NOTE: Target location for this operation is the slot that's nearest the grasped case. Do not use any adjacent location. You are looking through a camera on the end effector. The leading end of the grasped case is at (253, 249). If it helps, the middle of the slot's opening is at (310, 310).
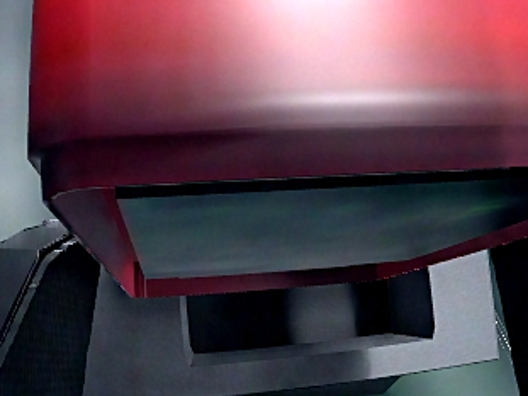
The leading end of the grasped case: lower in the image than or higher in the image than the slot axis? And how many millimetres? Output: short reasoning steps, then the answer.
Leading end at (253, 249), slot at (310, 310)
Gap along the axis ≈ 2.9 mm
Pushed straight in, it lands at (253, 250)
Its miss has a component of 60.1 px up in the image
Scale that way ≈ 4.23 px/mm
Offset = 60.1 / 4.23 = 14.2 mm
Final answer: higher, 14.2 mm

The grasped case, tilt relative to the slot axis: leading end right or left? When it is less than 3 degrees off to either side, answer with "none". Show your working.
Leading end at (253, 249)
50 mm back along its center line: (296, 208)
If it were straight, that would be at (275, 222)
The difference has a component of 21.4 px right
At about 6.38 px/mm, that's 21.4 / 6.38 = 3.4 mm
Its tail end leans asin(3.4 / 50) = 4° that way, so its leading end points left
Final answer: left

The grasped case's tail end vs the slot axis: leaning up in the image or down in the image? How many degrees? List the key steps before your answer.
Leading end at (253, 249)
50 mm back along its center line: (296, 208)
If it were straight, that would be at (275, 222)
The difference has a component of 14.4 px up in the image
At about 6.36 px/mm, that's 14.4 / 6.36 = 2.3 mm
Its tail end leans asin(2.3 / 50) = 3° that way, so its leading end points down in the image
Final answer: up, 3 degrees
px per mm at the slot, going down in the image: 4.2
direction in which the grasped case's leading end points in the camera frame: [-0.15, 0.22, 0.96]
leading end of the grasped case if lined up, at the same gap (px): (312, 310)
